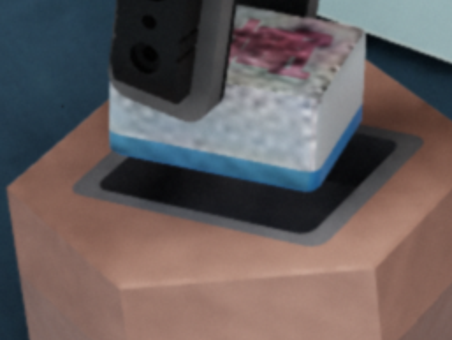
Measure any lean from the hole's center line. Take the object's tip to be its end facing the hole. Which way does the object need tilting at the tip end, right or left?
Right
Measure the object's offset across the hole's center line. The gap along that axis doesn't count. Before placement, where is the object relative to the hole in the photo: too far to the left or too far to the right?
It's too far to the left.
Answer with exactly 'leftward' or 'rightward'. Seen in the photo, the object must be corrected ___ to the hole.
rightward
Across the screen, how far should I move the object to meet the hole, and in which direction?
2 mm to the right
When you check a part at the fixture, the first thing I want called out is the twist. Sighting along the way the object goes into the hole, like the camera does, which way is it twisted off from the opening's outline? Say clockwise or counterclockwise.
counterclockwise
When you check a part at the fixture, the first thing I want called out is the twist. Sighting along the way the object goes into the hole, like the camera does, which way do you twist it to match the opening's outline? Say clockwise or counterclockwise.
clockwise
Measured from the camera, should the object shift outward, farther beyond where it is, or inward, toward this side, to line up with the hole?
Inward
